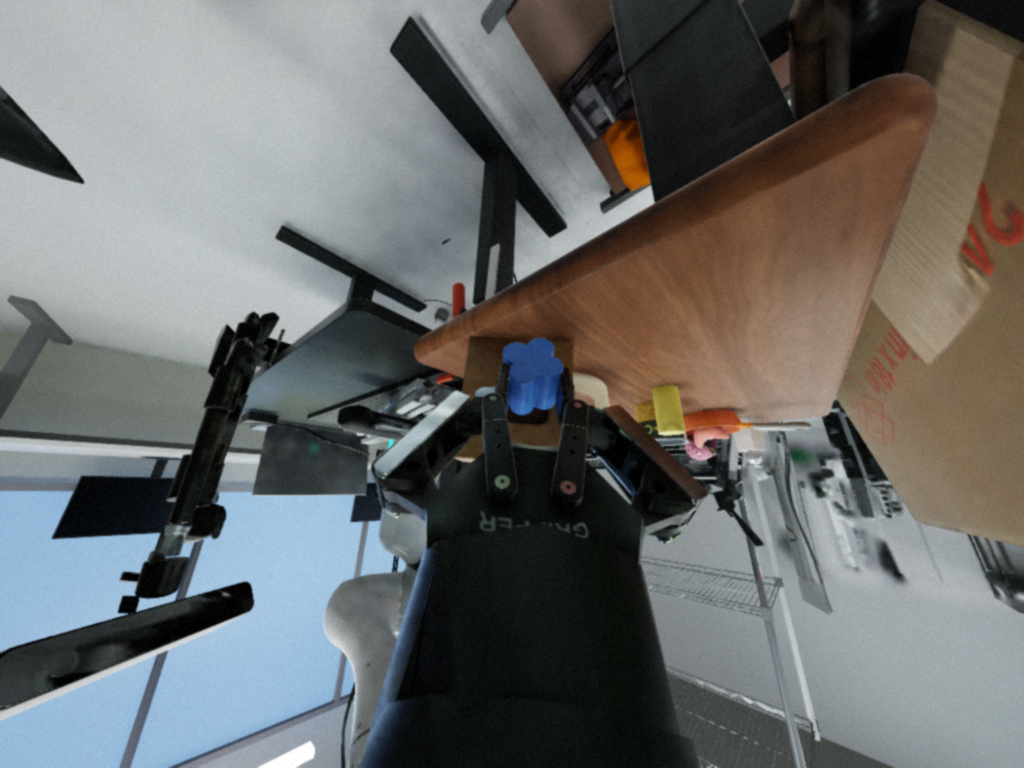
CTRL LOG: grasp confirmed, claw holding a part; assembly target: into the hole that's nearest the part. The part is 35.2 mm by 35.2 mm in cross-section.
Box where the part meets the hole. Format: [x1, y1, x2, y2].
[470, 320, 590, 440]
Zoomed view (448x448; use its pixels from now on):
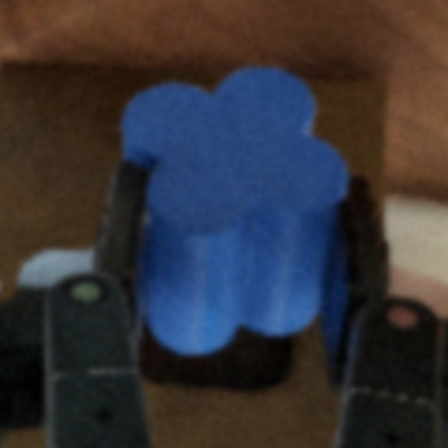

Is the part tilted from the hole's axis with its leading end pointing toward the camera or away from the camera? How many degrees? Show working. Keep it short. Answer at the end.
If it were straight, the part would be seen about 18° from end-on
It's seen about 35° from end-on
Its rear end leans 35 - 18 = 17° away from the camera, so its leading end points toward the camera
Answer: toward, 17 degrees

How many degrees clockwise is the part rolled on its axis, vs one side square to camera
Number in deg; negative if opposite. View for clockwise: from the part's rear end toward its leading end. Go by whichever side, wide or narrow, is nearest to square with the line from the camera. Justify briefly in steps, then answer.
Across its leading end, its midline runs from (137, 291) to (303, 254)
Square to the camera, that would run from (135, 264) to (308, 281)
So it's rolled about 22° counterclockwise
Answer: -22

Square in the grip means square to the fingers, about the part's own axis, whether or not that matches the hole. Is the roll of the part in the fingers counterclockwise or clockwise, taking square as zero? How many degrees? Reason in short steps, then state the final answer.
Across its leading end, its midline runs from (137, 291) to (303, 254)
Square in the fingers, that would run from (135, 267) to (308, 279)
So it's rolled about 20° counterclockwise
Answer: counterclockwise, 20 degrees

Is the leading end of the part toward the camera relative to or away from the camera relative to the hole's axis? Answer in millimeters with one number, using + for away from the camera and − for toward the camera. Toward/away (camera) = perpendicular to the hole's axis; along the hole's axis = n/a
-0.1

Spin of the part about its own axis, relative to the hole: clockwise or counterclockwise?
counterclockwise

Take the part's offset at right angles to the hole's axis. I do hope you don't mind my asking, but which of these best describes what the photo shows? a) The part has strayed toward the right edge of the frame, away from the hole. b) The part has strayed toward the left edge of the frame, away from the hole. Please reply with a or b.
a

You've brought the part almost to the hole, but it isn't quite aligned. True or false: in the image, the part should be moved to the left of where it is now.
True

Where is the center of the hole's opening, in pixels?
(210, 298)

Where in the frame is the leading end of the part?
(221, 273)

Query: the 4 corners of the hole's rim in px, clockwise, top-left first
(127, 206), (306, 218), (298, 395), (110, 380)

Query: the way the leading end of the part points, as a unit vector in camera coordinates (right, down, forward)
[-0.01, 0.59, 0.81]

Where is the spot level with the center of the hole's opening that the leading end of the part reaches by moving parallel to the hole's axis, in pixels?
(218, 299)

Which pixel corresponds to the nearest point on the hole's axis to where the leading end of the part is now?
(212, 271)

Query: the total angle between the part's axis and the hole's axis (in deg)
17 degrees
